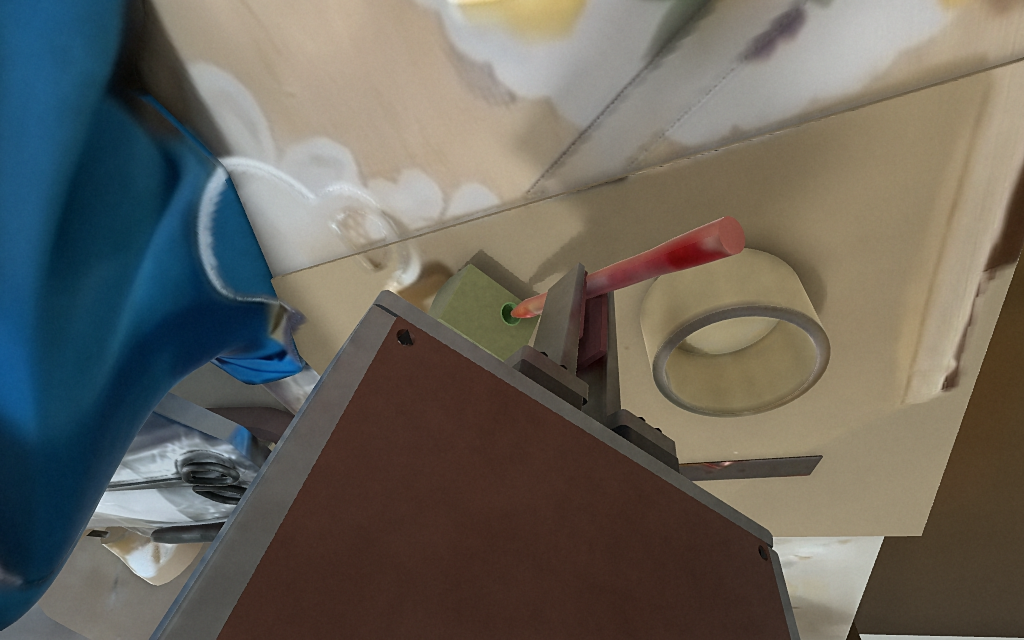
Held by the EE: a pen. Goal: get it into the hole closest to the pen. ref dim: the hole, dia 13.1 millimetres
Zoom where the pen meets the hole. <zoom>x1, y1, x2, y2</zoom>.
<zoom>470, 270, 570, 370</zoom>
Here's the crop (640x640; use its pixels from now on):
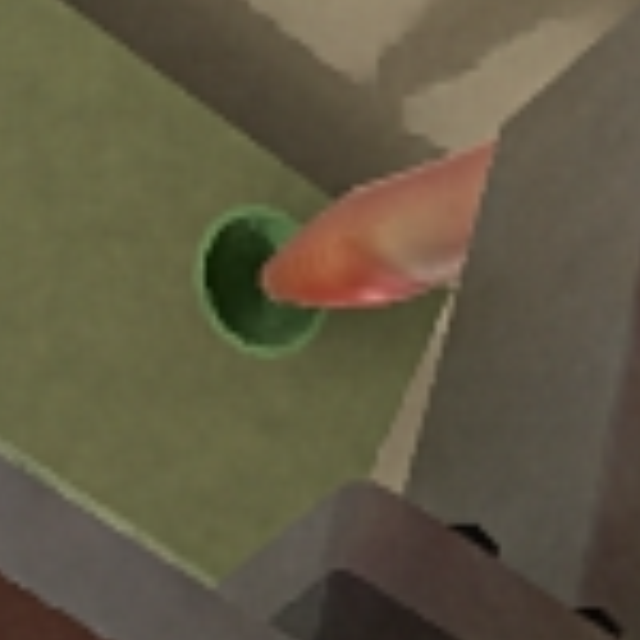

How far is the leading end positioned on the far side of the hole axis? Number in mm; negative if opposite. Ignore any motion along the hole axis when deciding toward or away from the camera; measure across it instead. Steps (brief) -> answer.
Leading end at (280, 279), hole at (262, 280)
Gap along the axis ≈ 4.3 mm
Pushed straight in, it lands at (258, 289)
Its miss has a component of 7.9 px nearer to the camera
Scale that way ≈ 8.67 px/mm
Offset = 7.9 / 8.67 = 0.9 mm
Answer: -0.9

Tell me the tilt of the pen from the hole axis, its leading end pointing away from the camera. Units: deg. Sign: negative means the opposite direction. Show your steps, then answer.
Leading end at (280, 279)
30 mm back along its center line: (435, 223)
If it were straight, that would be at (457, 205)
The difference has a component of 26.2 px nearer to the camera
At about 9.3 px/mm, that's 26.2 / 9.3 = 2.8 mm
Its back end leans asin(2.8 / 30) = 5° that way, so its leading end points further from the camera
Answer: 5

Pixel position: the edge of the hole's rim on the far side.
(315, 258)

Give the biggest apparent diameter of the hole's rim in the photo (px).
138 px

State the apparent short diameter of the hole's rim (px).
114 px

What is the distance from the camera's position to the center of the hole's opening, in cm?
26.5 cm

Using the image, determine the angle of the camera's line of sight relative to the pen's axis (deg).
28°

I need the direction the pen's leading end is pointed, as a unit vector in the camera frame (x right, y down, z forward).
[-0.44, 0.15, 0.89]

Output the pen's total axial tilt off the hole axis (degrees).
6°
